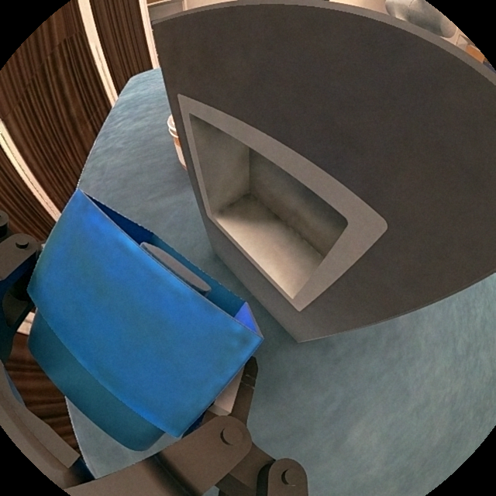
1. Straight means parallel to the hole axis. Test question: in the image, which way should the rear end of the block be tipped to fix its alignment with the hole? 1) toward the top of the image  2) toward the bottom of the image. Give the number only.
1

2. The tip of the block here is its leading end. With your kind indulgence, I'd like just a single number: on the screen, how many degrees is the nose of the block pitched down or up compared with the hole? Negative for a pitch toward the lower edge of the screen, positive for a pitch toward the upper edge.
+18°

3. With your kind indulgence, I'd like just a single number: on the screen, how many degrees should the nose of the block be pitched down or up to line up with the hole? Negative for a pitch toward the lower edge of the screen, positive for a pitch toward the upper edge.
-18°

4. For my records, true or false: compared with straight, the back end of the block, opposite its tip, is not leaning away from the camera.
False

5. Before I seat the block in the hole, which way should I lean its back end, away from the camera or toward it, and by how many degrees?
Toward the camera, by 6 degrees.
